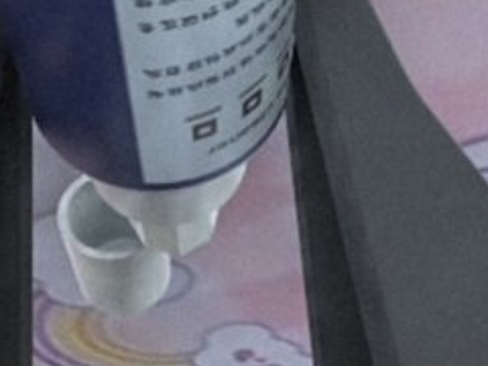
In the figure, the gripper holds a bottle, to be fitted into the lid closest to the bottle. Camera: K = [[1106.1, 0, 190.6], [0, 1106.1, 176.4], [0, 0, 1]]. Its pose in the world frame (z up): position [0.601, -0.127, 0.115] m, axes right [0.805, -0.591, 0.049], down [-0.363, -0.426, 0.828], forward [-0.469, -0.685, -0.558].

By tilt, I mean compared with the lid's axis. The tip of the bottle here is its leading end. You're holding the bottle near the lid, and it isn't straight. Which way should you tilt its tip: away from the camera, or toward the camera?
toward
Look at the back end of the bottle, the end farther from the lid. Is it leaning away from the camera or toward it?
Toward it
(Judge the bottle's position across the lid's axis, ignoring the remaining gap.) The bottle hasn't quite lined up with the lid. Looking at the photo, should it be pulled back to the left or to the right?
It should be pulled back to the left.
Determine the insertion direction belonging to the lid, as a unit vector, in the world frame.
[-0.56, -0.83, 0.00]
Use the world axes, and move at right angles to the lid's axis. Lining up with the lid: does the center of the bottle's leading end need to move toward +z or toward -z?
-z
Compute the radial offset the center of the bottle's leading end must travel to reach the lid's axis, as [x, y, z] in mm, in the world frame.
[-8.9, 5.9, -8.0]
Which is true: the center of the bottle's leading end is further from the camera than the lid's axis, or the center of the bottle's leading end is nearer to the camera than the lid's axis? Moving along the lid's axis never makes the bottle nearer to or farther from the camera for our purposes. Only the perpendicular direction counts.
Nearer
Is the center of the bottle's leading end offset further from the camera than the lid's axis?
No
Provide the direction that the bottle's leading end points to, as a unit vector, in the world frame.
[-0.55, -0.82, -0.15]
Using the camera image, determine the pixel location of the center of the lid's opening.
[112, 211]
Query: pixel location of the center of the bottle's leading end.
[174, 214]
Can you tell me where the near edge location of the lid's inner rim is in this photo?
[117, 251]
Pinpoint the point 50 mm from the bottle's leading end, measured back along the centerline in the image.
[154, 40]
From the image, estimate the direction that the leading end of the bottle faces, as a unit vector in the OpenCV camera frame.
[0.03, 0.43, 0.90]
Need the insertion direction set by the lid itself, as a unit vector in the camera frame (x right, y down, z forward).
[0.04, 0.56, 0.83]
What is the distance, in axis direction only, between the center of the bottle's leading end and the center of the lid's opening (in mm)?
10.7 mm
